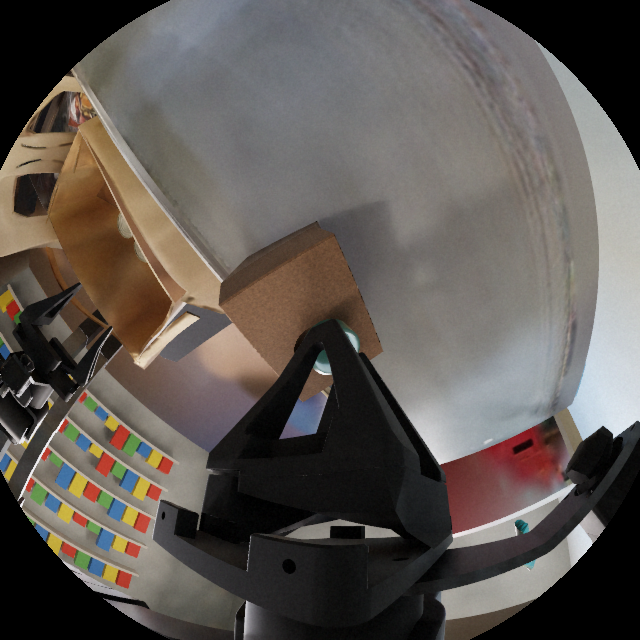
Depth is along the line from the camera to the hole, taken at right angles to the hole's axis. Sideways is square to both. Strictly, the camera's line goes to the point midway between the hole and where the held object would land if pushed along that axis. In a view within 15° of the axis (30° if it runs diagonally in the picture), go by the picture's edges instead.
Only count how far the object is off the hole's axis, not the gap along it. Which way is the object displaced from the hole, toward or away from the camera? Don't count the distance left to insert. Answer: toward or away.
toward
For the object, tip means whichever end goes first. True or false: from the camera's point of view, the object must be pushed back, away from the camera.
True
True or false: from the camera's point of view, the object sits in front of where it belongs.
True
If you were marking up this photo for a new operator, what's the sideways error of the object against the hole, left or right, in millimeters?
Right, 4.7 mm
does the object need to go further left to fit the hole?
yes
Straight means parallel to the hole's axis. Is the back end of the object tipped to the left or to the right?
right
